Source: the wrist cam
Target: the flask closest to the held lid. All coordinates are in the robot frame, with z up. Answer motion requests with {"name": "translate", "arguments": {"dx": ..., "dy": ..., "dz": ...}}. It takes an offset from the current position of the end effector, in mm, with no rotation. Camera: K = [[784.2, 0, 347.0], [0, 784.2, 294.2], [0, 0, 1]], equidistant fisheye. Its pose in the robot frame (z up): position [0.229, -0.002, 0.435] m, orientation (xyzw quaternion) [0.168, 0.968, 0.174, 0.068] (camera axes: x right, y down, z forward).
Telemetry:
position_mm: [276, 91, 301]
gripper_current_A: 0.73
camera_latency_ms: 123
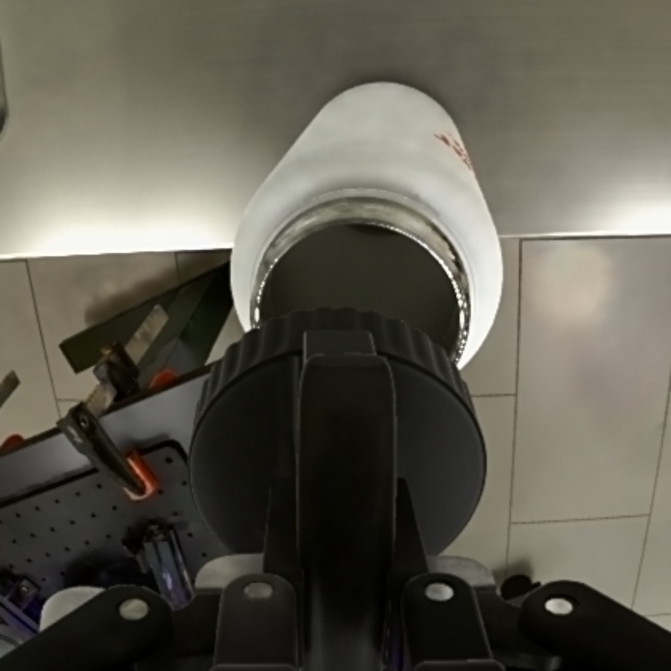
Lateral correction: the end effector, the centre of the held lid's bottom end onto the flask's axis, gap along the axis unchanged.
{"name": "translate", "arguments": {"dx": -8, "dy": -12, "dz": 0}}
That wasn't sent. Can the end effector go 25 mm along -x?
{"name": "translate", "arguments": {"dx": -25, "dy": 0, "dz": 0}}
